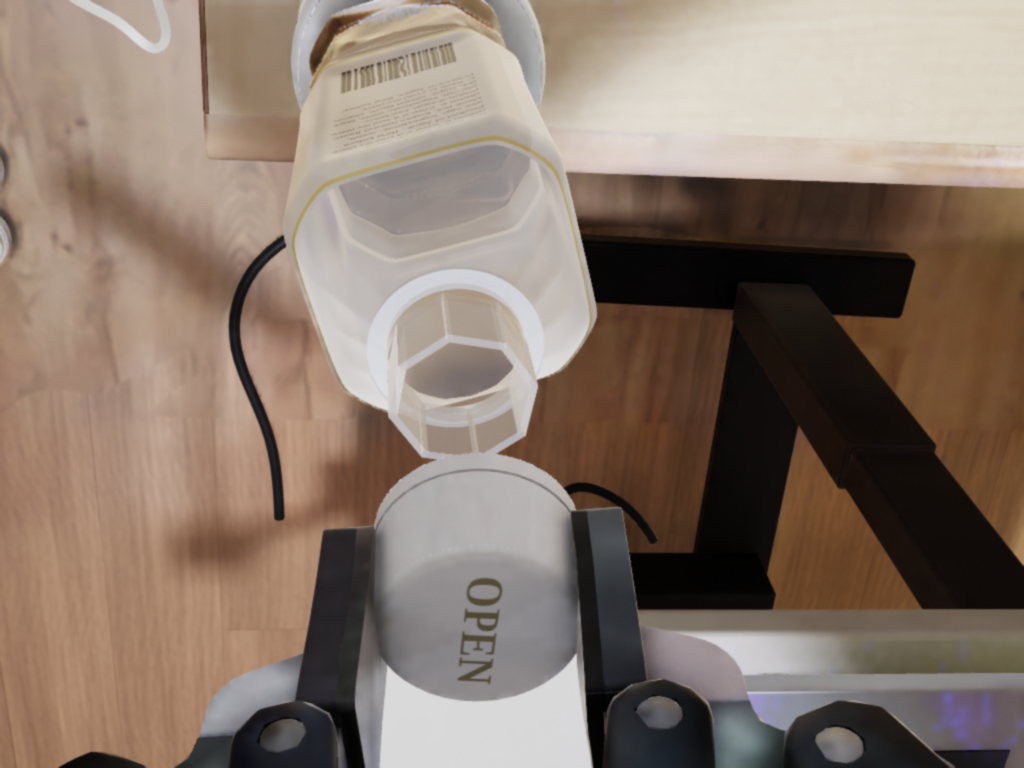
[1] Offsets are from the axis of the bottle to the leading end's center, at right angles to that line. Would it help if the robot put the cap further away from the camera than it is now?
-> No
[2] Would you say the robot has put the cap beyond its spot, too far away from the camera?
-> Yes
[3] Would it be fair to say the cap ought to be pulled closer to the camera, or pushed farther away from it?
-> pulled
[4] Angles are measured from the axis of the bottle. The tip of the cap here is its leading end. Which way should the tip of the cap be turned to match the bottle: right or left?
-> Left
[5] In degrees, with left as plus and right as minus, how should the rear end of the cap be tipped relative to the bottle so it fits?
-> -4°
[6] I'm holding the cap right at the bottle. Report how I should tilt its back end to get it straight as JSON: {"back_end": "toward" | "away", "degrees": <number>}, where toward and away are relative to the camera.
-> {"back_end": "toward", "degrees": 5}
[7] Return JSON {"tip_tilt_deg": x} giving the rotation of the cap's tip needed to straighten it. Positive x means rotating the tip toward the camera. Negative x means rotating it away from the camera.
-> {"tip_tilt_deg": -5}
